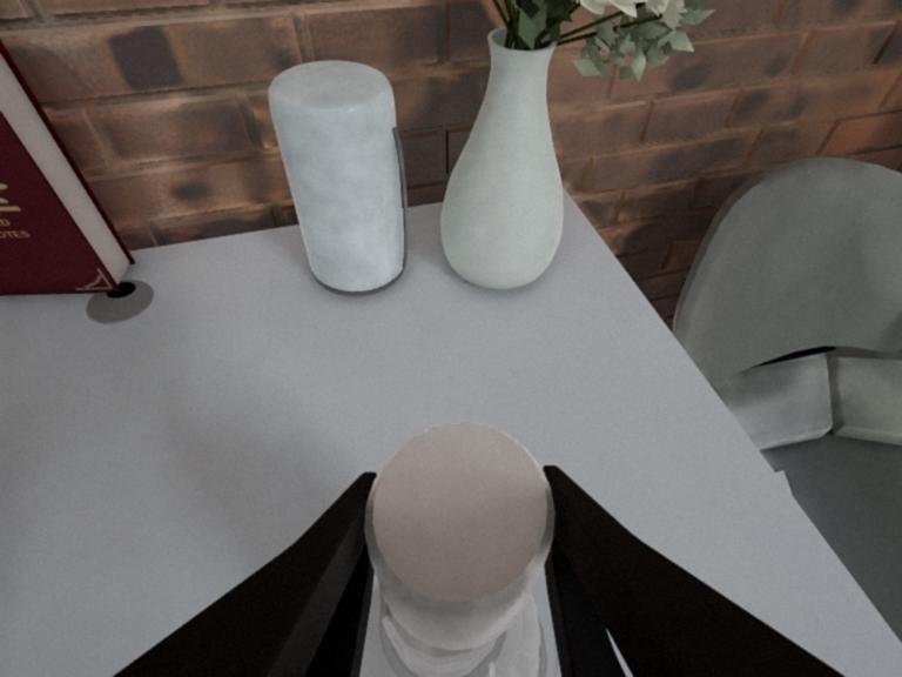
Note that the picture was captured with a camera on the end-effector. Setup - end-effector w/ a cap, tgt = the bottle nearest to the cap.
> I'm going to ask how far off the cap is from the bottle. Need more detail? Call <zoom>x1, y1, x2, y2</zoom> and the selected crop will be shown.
<zoom>300, 400, 570, 670</zoom>
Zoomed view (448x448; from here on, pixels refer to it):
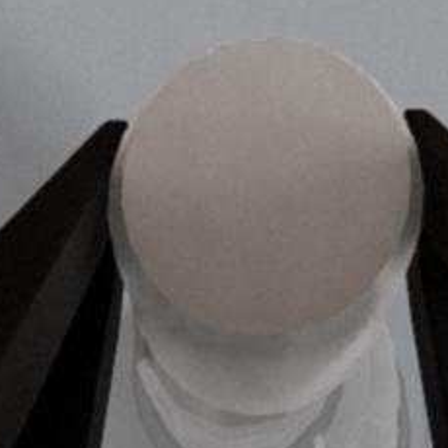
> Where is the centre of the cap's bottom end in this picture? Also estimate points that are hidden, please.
(263, 256)
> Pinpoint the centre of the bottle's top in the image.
(240, 312)
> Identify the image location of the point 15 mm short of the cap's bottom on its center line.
(264, 218)
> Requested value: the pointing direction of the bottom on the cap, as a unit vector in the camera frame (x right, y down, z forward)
[0.00, 0.65, 0.76]
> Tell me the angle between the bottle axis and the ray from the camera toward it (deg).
14
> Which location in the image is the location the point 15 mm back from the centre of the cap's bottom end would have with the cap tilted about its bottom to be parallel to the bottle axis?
(266, 218)
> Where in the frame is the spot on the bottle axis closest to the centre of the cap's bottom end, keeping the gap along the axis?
(240, 284)
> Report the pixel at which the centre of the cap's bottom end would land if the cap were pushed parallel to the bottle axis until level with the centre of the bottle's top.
(260, 286)
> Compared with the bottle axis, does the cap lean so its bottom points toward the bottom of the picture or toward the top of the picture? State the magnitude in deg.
0°
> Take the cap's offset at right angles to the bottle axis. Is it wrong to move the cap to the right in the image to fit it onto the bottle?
Yes
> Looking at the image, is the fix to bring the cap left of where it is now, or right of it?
The fix is to bring it left.
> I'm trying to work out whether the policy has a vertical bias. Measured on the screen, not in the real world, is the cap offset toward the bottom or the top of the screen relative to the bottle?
Top
